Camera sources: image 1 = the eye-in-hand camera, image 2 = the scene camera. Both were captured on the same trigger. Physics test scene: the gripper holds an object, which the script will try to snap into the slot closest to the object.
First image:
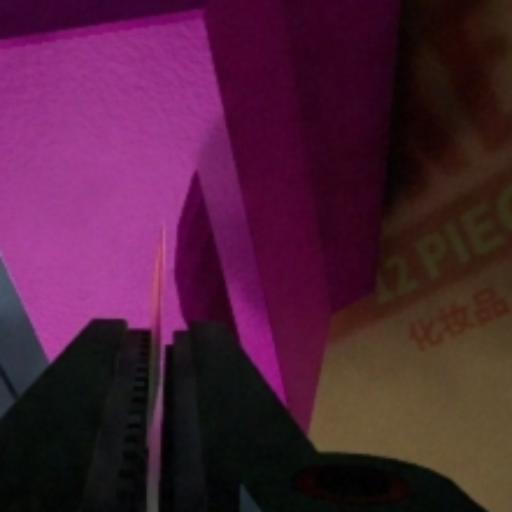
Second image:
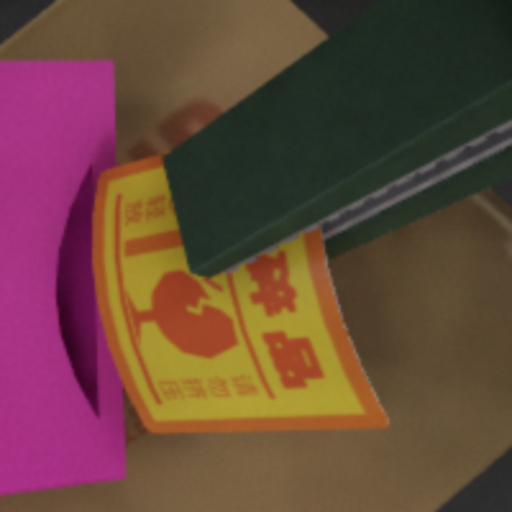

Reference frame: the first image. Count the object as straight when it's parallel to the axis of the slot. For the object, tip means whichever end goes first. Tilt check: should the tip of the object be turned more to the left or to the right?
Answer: right
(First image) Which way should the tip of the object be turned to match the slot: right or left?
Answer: Right
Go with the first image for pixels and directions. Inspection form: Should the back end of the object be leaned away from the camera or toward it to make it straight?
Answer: The back end should be leaned 19° away from the camera.
